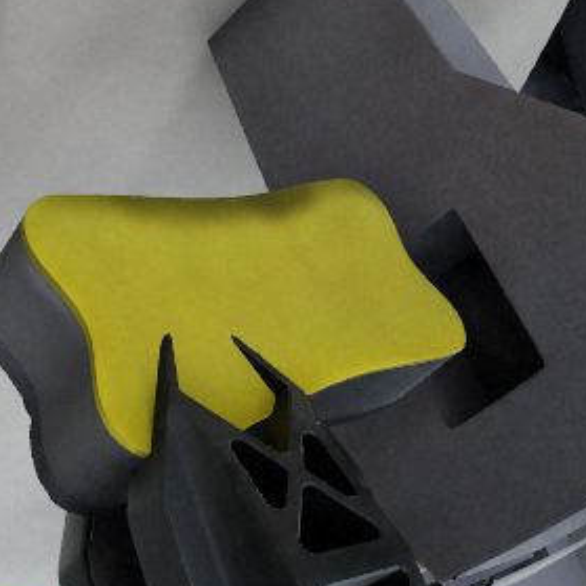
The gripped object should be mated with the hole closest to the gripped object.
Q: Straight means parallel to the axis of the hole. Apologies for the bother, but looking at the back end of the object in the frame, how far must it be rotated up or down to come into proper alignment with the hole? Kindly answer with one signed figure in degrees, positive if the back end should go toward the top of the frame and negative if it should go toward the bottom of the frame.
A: +15°

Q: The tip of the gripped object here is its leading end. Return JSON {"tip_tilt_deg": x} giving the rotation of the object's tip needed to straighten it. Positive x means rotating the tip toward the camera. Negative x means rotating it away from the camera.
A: {"tip_tilt_deg": 2}

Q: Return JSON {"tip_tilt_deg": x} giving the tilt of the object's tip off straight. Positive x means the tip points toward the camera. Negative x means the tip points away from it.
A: {"tip_tilt_deg": -2}

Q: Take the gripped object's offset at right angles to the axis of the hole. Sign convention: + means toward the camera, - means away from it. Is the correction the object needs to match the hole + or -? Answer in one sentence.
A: The correction is +.

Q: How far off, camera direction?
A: 4.2 mm too far from the camera.

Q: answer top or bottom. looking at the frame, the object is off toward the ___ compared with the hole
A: top

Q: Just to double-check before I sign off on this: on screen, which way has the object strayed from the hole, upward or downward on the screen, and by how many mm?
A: Upward, 2.3 mm

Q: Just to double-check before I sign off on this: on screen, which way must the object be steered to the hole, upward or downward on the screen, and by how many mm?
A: Downward, 2.3 mm
